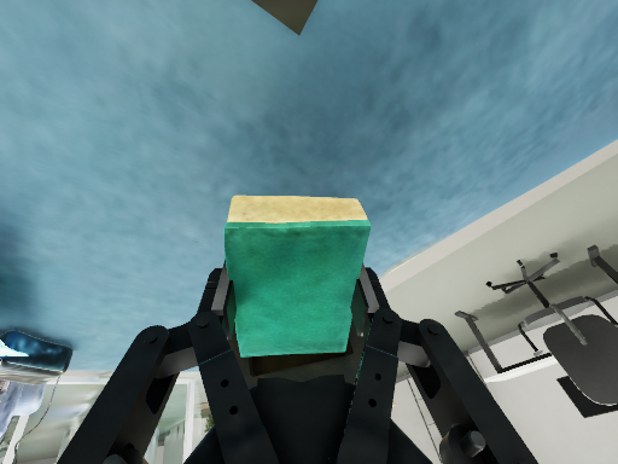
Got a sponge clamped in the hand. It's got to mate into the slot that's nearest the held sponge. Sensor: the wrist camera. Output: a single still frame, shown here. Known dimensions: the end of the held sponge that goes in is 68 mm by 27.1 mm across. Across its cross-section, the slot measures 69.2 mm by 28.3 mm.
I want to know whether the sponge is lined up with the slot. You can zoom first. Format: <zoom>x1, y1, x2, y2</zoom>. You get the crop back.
<zoom>160, 160, 430, 430</zoom>
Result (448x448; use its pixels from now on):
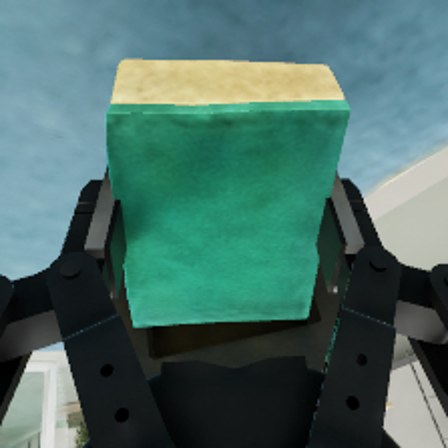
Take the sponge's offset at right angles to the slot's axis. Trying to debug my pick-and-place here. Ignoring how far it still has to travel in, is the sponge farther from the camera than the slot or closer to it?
Farther
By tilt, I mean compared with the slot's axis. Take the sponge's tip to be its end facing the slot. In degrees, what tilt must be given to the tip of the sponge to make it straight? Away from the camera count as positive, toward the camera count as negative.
+15°
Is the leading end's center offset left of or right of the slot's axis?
Left
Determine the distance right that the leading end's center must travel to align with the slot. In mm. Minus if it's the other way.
+5
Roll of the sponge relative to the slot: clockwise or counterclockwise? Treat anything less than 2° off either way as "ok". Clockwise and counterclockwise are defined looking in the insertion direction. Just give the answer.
Clockwise
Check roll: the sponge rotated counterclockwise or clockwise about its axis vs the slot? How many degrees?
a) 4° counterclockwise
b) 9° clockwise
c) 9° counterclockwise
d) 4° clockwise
b
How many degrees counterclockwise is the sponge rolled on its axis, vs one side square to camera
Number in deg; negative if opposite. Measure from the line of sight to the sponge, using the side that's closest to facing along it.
+4
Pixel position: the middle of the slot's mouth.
[231, 304]
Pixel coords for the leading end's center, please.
[220, 295]
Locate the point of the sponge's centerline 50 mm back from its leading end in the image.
[222, 208]
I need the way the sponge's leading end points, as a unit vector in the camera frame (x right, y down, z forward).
[-0.05, 0.82, 0.57]
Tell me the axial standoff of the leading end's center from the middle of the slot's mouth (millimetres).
3 mm
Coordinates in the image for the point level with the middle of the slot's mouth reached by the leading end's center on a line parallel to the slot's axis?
[219, 297]
